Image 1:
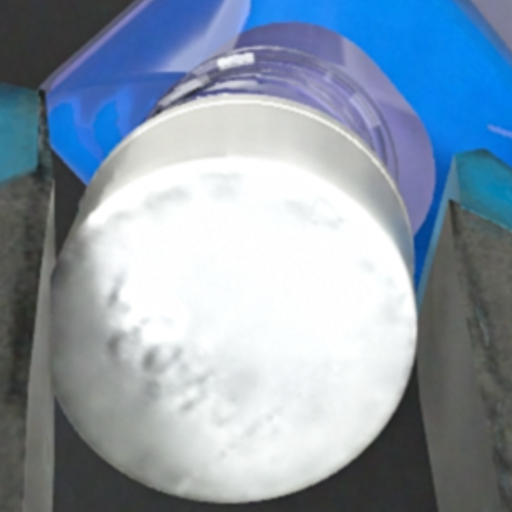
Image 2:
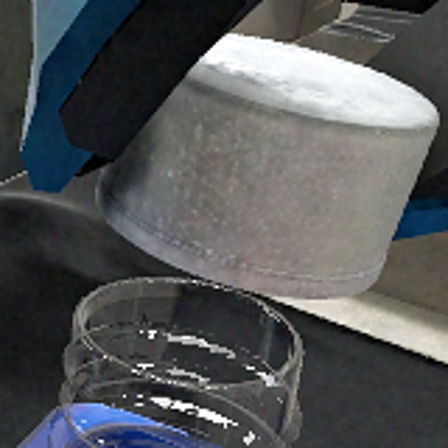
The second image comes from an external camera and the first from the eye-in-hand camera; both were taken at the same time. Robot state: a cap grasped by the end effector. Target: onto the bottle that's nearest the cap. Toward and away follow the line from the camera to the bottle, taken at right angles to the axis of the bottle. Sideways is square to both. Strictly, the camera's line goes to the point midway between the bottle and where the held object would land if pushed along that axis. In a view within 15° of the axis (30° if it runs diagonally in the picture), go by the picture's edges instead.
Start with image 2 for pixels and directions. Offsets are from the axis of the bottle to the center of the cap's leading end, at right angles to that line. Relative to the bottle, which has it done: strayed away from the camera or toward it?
away

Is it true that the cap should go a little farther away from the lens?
No

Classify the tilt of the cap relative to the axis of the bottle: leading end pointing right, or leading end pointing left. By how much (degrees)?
left, 7 degrees

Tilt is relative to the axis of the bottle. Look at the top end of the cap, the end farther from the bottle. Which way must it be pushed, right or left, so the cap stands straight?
Left

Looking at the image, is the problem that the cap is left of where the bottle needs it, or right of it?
It's right of it.
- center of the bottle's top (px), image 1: [237, 212]
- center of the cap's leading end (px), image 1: [244, 256]
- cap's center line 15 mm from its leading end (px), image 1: [235, 307]
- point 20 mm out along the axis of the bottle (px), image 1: [204, 261]
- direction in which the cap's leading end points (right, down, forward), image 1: [-0.07, -0.24, 0.97]
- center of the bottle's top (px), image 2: [185, 325]
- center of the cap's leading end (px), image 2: [231, 226]
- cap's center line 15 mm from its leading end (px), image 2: [266, 131]
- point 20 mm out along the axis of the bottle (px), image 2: [208, 207]
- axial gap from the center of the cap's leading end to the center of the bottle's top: 16.8 mm
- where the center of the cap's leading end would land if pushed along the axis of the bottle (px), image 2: [211, 324]
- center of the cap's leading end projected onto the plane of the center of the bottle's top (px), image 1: [268, 216]

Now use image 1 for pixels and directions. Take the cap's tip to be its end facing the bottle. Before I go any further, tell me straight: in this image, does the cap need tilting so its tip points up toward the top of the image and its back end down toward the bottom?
No

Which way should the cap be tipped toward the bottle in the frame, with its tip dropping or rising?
dropping
